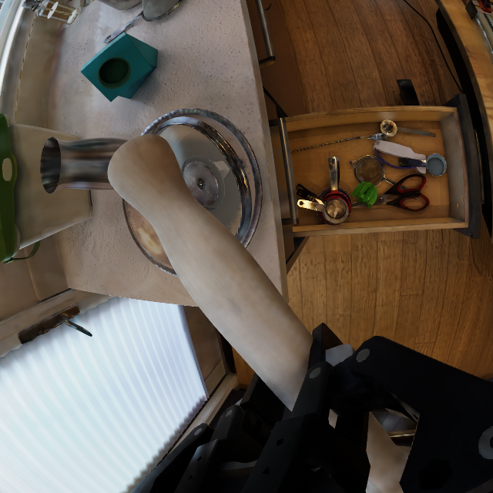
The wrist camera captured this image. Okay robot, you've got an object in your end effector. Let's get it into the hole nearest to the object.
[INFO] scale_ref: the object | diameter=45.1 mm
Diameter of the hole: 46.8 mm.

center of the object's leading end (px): x=138, y=161
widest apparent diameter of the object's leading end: 67 px
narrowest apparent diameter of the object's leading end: 44 px
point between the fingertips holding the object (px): x=302, y=355
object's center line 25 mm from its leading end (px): x=154, y=186
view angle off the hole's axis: 13°
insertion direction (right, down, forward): [-0.46, -0.77, 0.45]

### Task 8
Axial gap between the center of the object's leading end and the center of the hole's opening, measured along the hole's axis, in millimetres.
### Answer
Unclear when looking along the axis: about 244 to 285 mm. A look from the side would help.
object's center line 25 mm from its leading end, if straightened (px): x=145, y=184
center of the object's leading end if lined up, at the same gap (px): x=133, y=160
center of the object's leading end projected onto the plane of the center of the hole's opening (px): x=116, y=73

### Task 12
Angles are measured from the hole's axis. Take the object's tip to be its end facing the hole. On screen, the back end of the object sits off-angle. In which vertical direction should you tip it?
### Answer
Up

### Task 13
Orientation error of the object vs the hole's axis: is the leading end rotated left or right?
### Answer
left

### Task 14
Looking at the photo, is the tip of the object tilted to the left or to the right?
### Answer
To the left.

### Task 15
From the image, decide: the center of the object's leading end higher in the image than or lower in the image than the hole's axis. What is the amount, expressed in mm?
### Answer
2.1 mm lower

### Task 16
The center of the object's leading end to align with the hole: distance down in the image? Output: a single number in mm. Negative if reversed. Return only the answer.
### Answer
-2.1
